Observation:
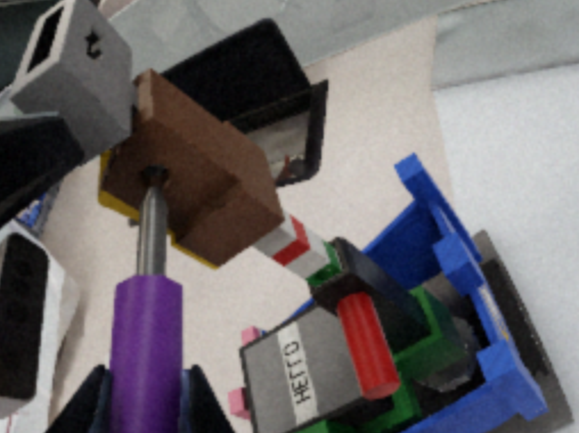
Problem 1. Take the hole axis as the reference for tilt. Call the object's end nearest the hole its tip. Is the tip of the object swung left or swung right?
It's swung right.
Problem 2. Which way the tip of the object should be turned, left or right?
It should be turned to the left.
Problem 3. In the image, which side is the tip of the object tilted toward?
Right
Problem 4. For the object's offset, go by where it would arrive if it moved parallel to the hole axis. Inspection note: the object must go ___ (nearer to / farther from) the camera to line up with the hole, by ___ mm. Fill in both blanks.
Nearer to, 3.5 mm
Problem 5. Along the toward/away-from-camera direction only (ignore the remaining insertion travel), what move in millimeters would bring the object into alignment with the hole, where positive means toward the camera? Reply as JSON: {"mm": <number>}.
{"mm": 3.5}
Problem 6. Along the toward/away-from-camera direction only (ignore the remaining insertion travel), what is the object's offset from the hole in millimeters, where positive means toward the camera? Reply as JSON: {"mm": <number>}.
{"mm": -3.5}
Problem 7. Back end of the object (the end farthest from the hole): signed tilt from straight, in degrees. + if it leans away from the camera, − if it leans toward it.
7°
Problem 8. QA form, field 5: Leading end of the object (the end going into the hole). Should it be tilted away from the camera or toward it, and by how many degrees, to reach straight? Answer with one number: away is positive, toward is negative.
7°
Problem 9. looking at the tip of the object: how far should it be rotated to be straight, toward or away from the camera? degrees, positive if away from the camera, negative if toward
+7°
